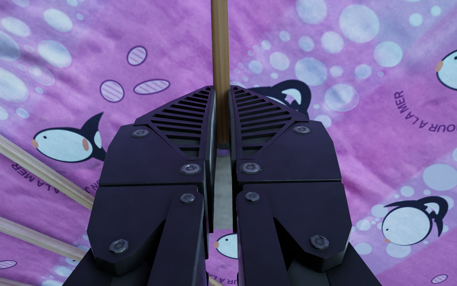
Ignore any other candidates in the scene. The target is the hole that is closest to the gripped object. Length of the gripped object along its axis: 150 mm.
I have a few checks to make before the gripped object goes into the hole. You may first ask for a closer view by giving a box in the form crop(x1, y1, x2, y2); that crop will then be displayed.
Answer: crop(170, 70, 270, 170)
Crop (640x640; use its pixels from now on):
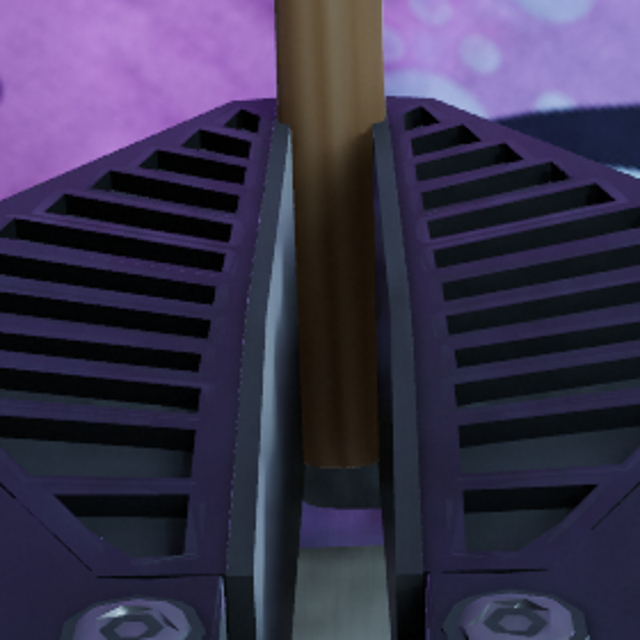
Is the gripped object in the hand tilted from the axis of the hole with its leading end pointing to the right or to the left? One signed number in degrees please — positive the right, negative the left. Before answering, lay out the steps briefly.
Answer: Leading end at [341, 459]
30 mm back along its center line: [329, 54]
If it were straight, that would be at [328, 56]
The difference has a component of 1.3 px to the right
At about 15.05 px/mm, that's 1.3 / 15.05 = 0.1 mm
Its tail end leans asin(0.1 / 30) = 0° that way
Answer: 0
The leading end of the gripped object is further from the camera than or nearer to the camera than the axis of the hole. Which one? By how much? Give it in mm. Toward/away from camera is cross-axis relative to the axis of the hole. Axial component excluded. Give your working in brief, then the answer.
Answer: Leading end at [341, 459], hole at [365, 483]
Gap along the axis ≈ 3.0 mm
Pushed straight in, it lands at [342, 495]
Its miss has a component of 10.9 px nearer to the camera
Scale that way ≈ 6.27 px/mm
Offset = 10.9 / 6.27 = 1.7 mm
Answer: nearer, 1.7 mm
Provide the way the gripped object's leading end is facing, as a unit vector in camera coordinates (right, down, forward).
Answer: [0.02, 0.90, 0.44]
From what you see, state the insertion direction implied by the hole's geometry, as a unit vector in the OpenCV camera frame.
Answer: [0.02, 0.89, 0.46]
